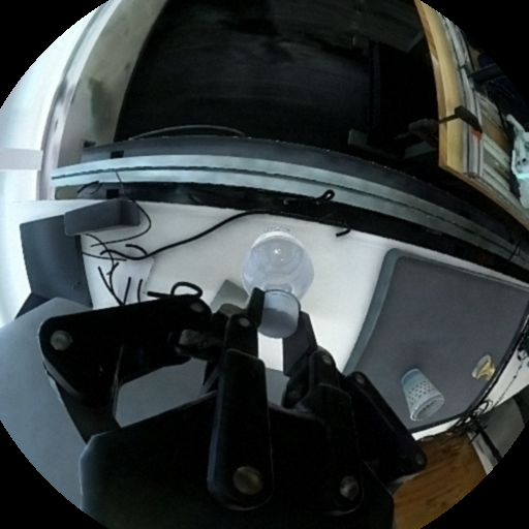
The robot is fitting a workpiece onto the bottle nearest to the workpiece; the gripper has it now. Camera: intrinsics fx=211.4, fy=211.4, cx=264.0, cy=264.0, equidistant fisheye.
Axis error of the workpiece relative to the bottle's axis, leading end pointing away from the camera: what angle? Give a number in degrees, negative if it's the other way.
-16

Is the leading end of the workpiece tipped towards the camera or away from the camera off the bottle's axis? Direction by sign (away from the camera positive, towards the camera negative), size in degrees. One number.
-16

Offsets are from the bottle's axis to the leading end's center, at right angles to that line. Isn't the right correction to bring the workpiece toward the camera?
No

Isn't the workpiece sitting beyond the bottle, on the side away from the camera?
No
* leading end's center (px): x=278, y=305
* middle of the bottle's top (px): x=277, y=288
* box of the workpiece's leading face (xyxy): [256, 287, 300, 320]
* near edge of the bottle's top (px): x=277, y=273
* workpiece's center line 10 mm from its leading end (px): x=275, y=316
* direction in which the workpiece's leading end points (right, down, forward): [0.20, -0.52, 0.83]
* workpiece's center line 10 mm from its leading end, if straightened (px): x=278, y=313
